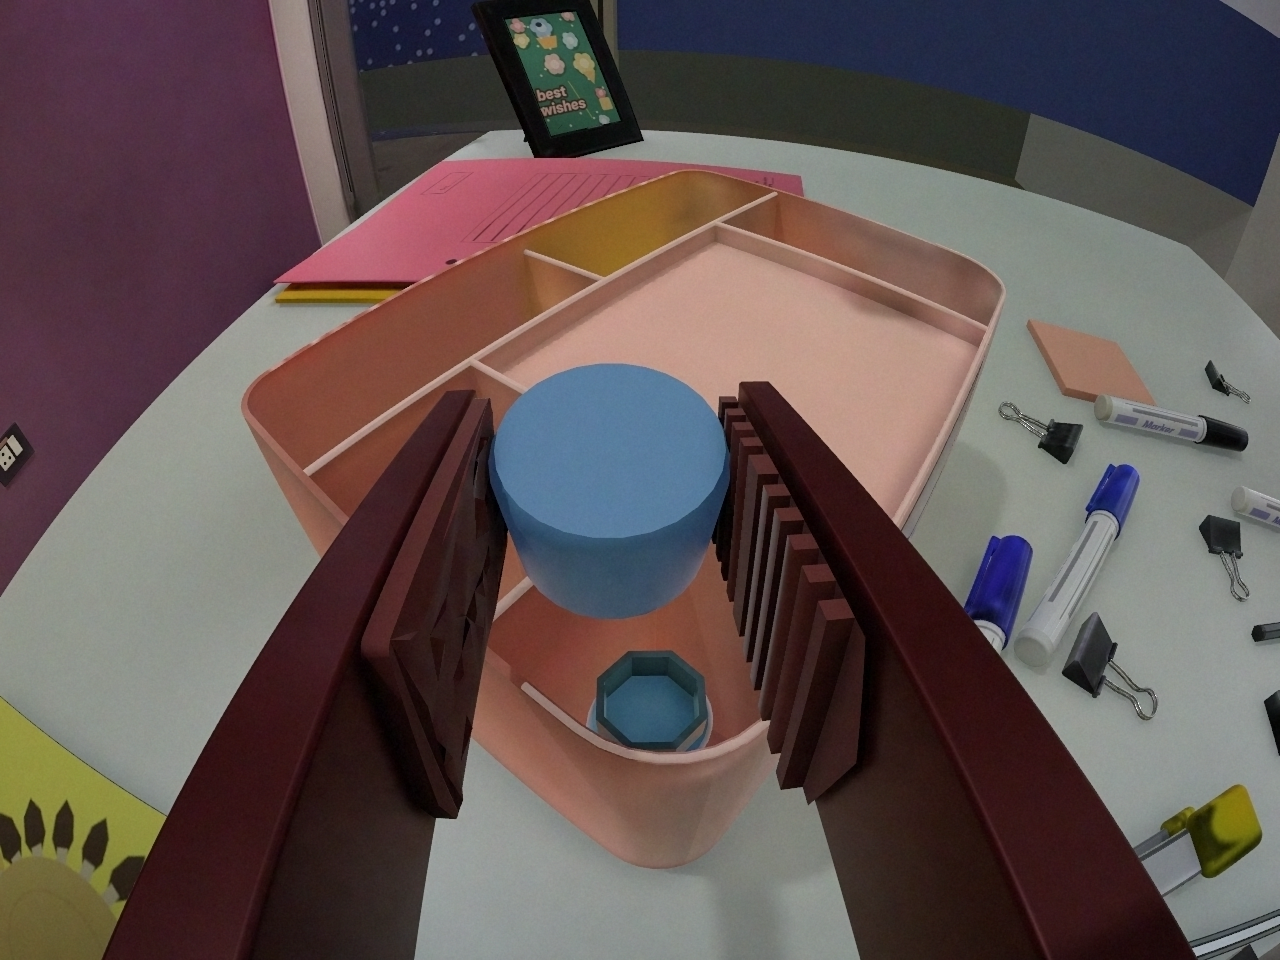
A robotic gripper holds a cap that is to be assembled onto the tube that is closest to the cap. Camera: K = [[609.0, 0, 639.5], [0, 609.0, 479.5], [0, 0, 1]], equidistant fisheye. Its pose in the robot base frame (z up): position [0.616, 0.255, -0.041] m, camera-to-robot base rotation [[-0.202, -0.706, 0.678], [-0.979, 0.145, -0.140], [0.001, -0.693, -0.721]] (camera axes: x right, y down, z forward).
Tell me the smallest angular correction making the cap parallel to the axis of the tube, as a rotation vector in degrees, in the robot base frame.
[0, 6, 0]
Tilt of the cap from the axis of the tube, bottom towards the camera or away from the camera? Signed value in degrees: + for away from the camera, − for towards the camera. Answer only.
5.9
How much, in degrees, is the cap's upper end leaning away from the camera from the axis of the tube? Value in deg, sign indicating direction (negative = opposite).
-5.9
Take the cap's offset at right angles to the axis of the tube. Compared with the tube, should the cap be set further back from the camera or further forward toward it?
Further forward
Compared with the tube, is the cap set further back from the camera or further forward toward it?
Further back
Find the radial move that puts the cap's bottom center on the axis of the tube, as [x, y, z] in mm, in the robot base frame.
[-9.9, -4.0, 0.0]
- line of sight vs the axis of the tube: 23.3°
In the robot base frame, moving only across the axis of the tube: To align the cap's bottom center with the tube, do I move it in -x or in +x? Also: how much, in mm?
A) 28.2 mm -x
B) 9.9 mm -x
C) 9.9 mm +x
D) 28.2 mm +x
B
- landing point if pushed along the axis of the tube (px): [618, 653]
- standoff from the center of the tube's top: 33.9 mm
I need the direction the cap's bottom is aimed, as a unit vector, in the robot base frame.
[0.10, 0.00, -0.99]
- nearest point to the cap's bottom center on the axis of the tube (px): [655, 594]
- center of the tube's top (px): [651, 698]
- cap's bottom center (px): [612, 540]
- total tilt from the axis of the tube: 6.0°
